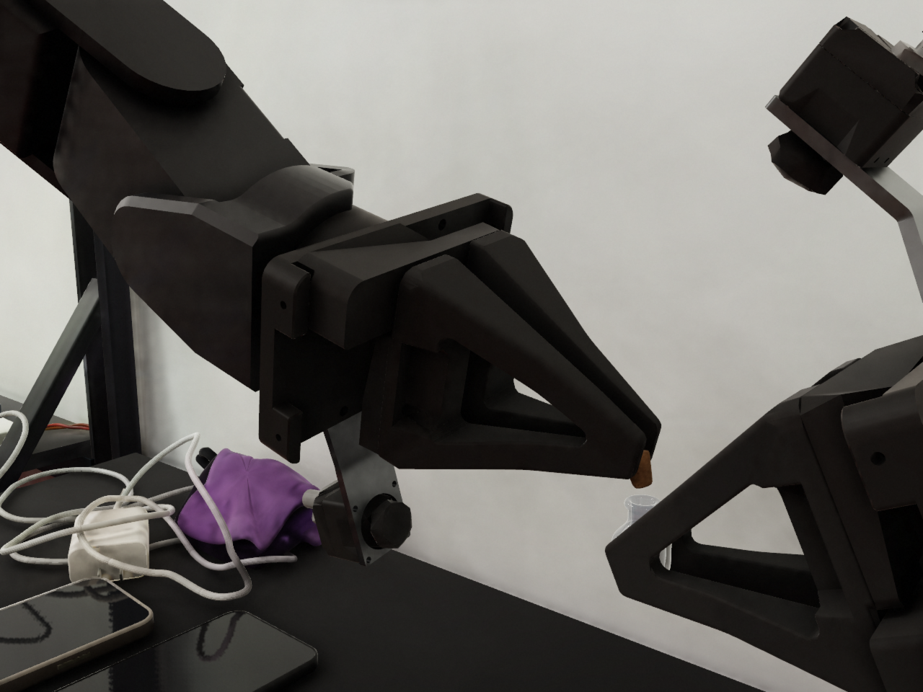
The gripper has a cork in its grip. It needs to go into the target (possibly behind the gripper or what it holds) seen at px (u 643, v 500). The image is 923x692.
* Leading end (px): [643, 486]
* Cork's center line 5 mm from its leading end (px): [638, 469]
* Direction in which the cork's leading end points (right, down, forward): [0.25, 0.97, -0.04]
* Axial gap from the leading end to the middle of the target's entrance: 4.3 mm
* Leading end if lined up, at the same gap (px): [643, 486]
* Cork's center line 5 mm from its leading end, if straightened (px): [644, 469]
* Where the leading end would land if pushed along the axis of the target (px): [642, 501]

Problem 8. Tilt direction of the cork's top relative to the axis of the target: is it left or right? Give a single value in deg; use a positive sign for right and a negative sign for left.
-18

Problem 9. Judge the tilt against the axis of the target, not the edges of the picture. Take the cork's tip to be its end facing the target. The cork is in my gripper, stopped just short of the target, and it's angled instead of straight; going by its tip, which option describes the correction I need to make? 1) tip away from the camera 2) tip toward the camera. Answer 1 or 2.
1
